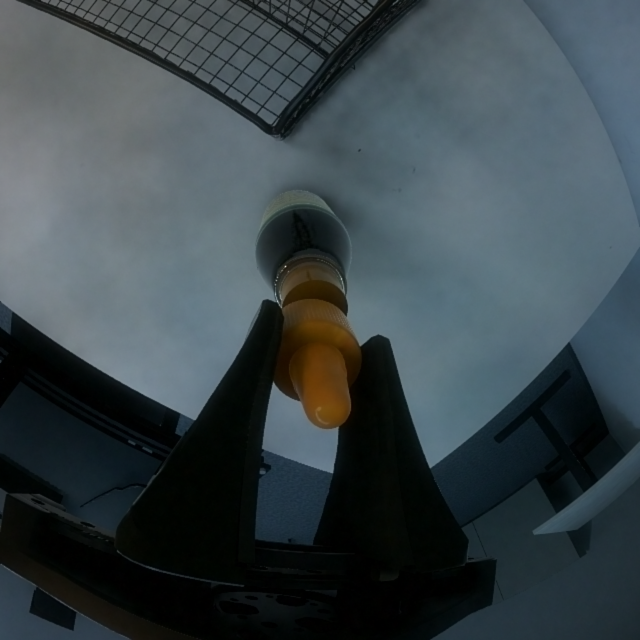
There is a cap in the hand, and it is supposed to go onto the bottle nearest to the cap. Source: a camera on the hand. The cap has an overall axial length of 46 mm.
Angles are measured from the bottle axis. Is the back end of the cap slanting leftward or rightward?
It slants rightward.

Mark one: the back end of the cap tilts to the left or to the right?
right

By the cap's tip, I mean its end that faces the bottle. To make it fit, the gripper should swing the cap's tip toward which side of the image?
Right

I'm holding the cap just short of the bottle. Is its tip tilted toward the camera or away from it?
Away from the camera.

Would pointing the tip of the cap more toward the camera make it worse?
No

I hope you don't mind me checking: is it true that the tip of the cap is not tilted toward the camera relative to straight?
Yes

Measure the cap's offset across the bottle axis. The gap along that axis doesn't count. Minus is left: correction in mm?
4 mm

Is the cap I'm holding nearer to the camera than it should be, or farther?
It's farther than it should be.

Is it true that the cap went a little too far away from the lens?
Yes
